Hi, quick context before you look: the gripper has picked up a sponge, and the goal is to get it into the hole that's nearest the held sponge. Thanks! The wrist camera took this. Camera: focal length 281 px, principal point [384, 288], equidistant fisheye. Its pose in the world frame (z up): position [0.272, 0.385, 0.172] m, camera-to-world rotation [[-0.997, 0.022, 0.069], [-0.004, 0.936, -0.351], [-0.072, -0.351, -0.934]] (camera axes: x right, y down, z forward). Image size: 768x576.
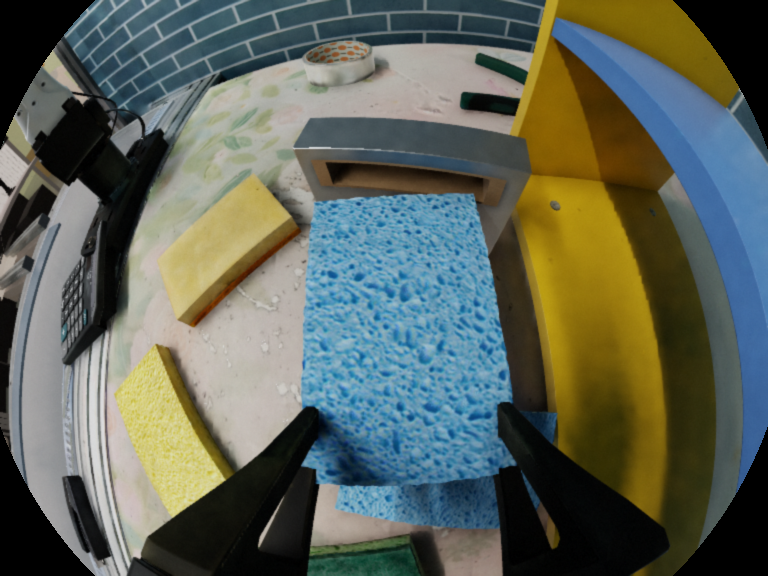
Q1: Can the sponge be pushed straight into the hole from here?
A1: No. Swing the sponge's back end 12.9 degrees to the left and 4.6 degrees further from the camera, pivoting on its leading end. Move the sponge 3.0 mm to the right and 10.6 mm nearer to the camera. Then slide it straight in.

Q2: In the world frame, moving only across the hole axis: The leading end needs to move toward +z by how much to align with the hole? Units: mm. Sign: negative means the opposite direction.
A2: 10.0

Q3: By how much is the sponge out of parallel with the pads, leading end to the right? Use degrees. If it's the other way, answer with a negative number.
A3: -2.9

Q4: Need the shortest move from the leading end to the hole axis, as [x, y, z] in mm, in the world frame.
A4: [-4.6, 0.9, 10.0]

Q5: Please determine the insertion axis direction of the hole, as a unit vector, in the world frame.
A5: [-0.19, -0.98, 0.00]

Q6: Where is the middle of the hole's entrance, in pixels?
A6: [406, 179]

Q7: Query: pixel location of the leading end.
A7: [394, 204]

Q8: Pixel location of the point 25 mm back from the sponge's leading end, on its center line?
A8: [397, 248]

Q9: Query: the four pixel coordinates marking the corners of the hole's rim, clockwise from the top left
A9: [325, 161], [491, 179], [483, 202], [332, 184]

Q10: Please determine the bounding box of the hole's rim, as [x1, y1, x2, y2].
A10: [325, 161, 491, 202]

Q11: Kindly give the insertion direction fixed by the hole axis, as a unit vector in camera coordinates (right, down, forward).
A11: [0.19, -0.92, 0.33]

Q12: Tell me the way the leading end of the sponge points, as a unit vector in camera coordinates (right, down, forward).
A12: [-0.04, -0.92, 0.39]

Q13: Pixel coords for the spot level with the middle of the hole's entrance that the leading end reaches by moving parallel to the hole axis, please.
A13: [397, 191]
